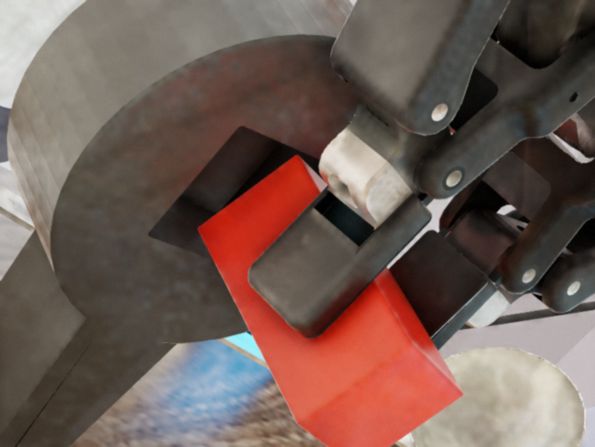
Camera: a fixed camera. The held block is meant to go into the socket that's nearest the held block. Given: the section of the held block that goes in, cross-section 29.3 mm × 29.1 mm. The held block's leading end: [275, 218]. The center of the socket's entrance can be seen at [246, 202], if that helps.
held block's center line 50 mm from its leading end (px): [364, 375]
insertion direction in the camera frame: [-0.40, -0.66, 0.64]
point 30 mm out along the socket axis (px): [298, 291]
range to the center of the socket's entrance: 34.7 cm
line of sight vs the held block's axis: 51 deg
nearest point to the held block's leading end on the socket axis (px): [250, 208]
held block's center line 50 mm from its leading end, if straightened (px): [366, 372]
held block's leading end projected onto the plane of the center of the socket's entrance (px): [272, 212]
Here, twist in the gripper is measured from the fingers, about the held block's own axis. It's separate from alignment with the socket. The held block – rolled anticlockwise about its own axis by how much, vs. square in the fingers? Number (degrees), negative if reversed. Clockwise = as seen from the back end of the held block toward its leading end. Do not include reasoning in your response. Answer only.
0
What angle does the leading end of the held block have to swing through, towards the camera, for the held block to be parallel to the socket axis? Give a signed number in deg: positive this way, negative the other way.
-1
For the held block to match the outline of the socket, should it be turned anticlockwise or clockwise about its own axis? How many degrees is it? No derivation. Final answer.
anticlockwise, 16 deg
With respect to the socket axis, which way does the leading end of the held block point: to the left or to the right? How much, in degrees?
right, 1 deg
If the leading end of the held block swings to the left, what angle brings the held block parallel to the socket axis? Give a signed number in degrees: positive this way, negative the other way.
1
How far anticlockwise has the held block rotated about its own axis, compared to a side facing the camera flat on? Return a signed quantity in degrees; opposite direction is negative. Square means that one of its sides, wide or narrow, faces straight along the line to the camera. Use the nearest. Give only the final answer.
11
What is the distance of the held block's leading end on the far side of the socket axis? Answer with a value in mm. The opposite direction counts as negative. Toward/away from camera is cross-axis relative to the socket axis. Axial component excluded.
8
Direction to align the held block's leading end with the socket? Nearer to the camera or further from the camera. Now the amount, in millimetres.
nearer, 8 mm
